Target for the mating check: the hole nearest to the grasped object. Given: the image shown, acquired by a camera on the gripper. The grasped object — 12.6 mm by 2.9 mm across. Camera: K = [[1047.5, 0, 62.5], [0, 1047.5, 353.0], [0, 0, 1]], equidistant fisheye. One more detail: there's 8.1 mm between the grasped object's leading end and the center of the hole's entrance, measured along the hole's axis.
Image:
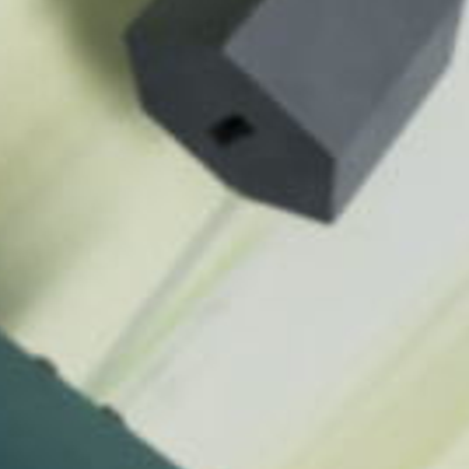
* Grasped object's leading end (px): (233, 197)
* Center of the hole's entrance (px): (229, 131)
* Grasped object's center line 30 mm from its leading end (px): (114, 355)
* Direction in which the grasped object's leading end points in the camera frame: [0.61, -0.79, 0.00]
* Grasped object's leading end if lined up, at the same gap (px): (198, 168)
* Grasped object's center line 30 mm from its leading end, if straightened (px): (111, 349)
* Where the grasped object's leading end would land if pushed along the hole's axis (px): (264, 159)
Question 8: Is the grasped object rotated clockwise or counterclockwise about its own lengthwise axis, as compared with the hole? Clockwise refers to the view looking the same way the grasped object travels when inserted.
Counterclockwise
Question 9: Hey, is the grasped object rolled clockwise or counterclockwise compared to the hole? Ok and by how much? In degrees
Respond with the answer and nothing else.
Counterclockwise, 11°
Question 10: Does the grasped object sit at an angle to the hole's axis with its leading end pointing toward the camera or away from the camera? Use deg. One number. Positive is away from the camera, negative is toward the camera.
-8
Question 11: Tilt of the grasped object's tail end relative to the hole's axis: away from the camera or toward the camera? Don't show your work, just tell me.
Away
